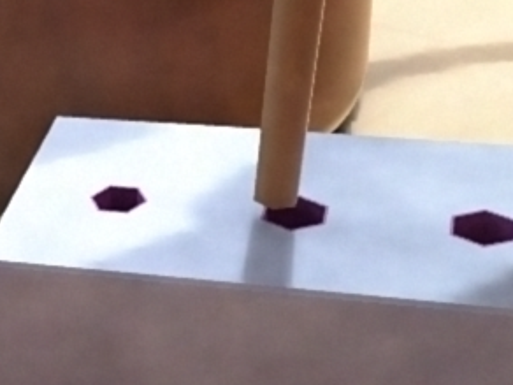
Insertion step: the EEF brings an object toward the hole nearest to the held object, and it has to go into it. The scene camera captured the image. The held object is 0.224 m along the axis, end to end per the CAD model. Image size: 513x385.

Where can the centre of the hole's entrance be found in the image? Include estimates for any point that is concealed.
(294, 212)

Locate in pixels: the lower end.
(275, 198)

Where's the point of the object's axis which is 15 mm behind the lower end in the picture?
(292, 59)

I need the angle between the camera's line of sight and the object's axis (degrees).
61°

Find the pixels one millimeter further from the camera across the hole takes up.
5.2

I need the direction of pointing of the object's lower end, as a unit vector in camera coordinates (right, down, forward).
[0.02, 0.83, 0.56]

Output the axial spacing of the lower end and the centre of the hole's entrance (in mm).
2.2 mm

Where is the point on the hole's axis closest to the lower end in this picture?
(295, 193)

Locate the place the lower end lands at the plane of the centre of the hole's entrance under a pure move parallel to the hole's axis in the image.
(275, 217)

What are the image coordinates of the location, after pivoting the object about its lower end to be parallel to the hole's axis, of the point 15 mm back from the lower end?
(280, 61)

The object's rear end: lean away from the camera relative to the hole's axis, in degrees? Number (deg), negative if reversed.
2

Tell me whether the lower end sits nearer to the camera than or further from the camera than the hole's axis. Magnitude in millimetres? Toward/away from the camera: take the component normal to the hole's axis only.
Nearer, 0.9 mm

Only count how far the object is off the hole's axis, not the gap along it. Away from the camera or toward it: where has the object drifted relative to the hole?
Toward it
